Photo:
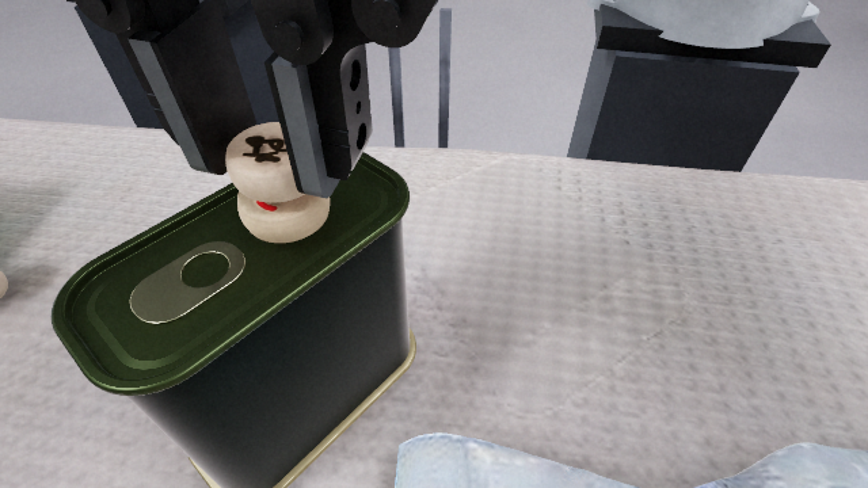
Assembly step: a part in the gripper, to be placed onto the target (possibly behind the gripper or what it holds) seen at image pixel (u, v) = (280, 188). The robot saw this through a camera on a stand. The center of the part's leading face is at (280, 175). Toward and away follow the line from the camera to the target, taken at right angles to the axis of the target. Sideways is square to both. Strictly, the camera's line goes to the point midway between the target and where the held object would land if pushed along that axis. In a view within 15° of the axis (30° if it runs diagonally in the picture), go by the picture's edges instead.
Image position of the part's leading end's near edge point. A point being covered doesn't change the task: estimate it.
(288, 203)
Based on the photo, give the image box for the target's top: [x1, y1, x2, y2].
[236, 162, 324, 218]
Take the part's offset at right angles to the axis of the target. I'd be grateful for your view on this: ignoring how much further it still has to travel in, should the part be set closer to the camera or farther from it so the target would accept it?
closer
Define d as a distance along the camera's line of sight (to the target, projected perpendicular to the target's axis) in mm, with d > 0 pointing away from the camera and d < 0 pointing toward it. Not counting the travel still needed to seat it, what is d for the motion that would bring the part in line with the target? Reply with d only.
-2.0
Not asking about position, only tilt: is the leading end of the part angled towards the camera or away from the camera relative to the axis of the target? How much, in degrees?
0 deg
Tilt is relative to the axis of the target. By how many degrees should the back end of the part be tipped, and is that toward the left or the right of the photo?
2°, toward the left.
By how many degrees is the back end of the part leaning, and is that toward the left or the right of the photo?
2°, toward the right.
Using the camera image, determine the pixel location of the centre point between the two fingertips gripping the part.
(271, 141)
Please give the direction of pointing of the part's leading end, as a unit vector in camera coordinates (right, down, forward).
[-0.03, 0.68, 0.73]
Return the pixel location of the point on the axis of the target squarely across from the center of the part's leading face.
(278, 181)
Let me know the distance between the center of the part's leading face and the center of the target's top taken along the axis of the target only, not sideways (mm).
2.7 mm
